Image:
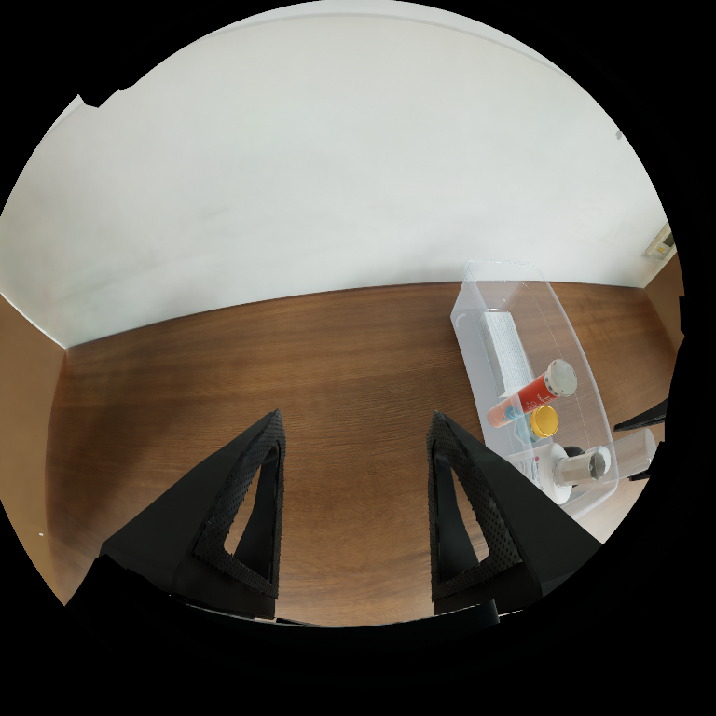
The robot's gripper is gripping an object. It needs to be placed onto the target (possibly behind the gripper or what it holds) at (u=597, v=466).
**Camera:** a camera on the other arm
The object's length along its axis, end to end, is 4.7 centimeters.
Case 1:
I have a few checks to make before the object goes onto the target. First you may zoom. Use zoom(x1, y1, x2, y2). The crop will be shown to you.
zoom(570, 420, 670, 520)
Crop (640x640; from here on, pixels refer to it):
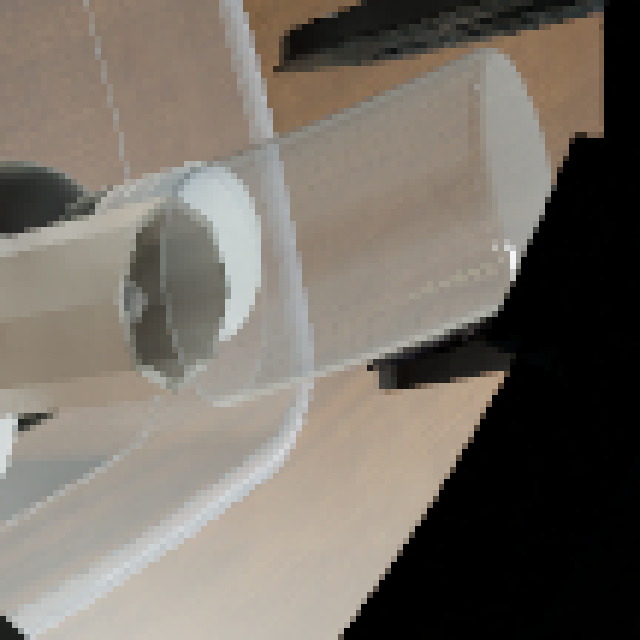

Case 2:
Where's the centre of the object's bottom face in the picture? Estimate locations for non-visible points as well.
[216, 286]

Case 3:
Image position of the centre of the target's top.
[175, 293]

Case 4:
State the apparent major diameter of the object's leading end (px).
241

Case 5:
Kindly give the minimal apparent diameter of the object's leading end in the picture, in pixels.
102

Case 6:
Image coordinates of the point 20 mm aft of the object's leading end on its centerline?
[341, 240]

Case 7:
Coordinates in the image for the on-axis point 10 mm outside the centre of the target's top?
[229, 281]

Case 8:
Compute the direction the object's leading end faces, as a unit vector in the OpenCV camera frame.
[-0.21, 0.50, 0.84]

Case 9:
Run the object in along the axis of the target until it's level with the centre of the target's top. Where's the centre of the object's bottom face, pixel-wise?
[185, 293]

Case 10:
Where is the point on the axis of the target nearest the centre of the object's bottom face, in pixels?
[205, 286]

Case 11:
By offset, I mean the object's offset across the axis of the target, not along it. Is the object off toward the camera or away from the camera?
away from the camera

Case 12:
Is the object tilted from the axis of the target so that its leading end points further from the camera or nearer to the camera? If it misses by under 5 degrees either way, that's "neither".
Nearer
